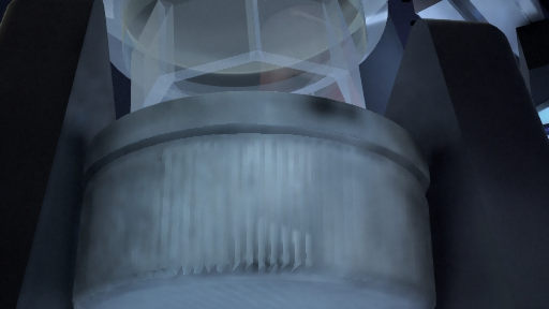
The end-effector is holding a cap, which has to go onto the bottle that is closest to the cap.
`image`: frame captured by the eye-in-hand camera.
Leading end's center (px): [255, 181]
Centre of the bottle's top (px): [250, 120]
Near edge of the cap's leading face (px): [249, 88]
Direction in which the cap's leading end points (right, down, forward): [-0.01, -0.89, 0.46]
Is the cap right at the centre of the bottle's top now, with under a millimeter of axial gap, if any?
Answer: No
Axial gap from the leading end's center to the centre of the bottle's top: 9.4 mm
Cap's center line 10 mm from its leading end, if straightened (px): [264, 298]
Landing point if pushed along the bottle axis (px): [248, 86]
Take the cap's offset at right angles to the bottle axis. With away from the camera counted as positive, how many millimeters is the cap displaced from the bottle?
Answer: -6.2 mm
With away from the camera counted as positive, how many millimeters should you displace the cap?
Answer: 6.2 mm
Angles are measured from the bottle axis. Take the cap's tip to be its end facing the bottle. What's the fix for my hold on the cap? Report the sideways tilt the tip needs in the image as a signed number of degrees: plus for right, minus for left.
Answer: -4.4°
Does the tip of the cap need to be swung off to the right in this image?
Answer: No.
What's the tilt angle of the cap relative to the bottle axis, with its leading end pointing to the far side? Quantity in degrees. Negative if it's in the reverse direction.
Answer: 0.8
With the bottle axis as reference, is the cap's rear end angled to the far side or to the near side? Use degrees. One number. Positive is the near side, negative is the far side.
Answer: 0.8
